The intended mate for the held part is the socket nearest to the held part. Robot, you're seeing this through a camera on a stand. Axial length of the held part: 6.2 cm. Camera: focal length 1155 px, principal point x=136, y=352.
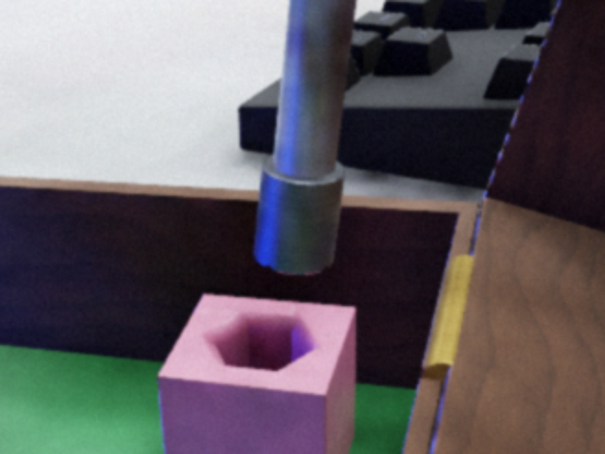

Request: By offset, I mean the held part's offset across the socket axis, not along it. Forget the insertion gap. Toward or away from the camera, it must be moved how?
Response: Away from the camera
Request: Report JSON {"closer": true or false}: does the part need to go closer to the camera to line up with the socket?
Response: {"closer": false}
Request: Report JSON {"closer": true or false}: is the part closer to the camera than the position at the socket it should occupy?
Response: {"closer": true}
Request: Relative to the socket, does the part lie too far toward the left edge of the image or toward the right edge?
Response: It lies too far toward the right edge.
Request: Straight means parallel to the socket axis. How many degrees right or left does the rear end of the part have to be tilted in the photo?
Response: 7° left.
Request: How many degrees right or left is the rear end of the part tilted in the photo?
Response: 7° right.
